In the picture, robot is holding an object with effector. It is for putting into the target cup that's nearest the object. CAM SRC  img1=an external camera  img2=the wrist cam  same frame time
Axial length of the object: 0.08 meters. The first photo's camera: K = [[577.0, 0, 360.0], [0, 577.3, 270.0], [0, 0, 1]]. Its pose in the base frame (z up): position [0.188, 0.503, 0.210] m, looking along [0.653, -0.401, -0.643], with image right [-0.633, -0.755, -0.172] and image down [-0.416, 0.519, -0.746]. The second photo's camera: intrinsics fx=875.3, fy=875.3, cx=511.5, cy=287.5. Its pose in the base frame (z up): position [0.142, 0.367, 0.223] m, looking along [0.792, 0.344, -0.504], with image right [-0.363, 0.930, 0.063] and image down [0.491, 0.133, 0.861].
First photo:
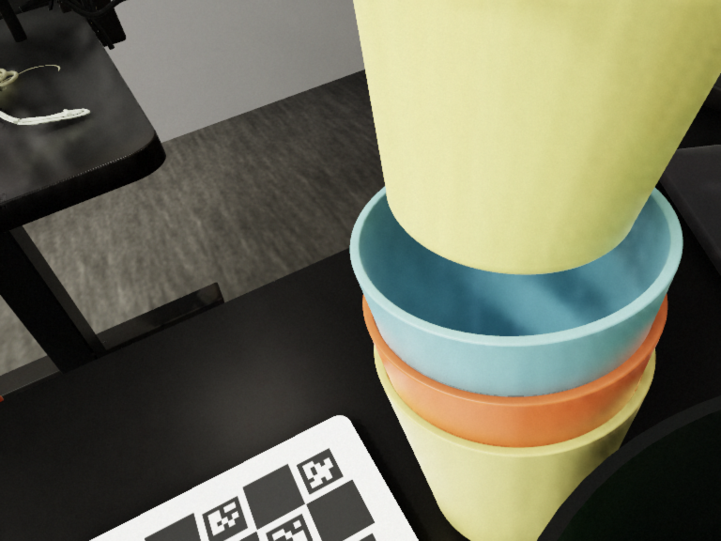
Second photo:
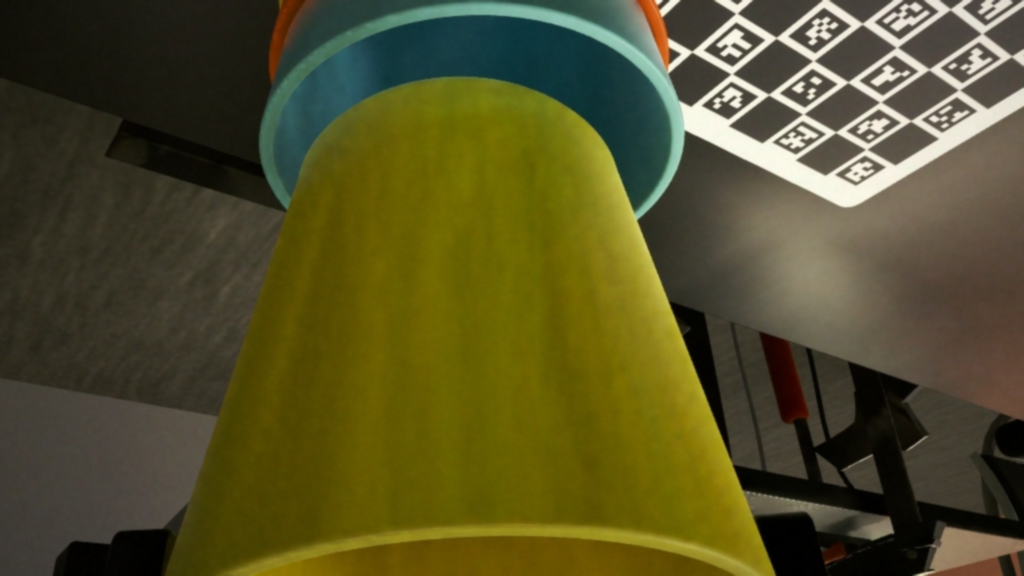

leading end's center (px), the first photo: (505, 194)
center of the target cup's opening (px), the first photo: (504, 225)
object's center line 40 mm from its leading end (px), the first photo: (533, 29)
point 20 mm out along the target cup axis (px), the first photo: (503, 153)
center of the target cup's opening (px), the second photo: (475, 167)
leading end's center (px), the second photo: (460, 199)
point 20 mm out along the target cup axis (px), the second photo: (480, 257)
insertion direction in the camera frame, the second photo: [-0.06, -0.86, 0.50]
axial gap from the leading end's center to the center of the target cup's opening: 6.8 mm
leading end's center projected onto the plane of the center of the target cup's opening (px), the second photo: (459, 170)
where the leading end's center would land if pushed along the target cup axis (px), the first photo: (506, 217)

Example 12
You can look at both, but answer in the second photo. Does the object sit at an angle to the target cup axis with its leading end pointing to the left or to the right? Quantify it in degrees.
0 deg

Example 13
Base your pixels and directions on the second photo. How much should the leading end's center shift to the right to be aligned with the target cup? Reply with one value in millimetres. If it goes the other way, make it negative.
3.1

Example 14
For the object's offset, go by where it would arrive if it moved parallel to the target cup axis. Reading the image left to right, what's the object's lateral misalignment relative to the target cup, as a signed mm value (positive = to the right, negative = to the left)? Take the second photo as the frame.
-3.1 mm

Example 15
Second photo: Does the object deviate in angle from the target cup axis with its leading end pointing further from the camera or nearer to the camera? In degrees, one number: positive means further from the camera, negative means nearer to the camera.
8

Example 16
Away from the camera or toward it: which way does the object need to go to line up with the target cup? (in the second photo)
toward

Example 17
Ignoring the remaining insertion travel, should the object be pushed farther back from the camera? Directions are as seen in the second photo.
No.

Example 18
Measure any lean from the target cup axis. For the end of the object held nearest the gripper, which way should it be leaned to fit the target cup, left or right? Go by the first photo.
left

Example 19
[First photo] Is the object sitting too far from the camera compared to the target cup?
Yes

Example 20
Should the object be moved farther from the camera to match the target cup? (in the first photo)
No
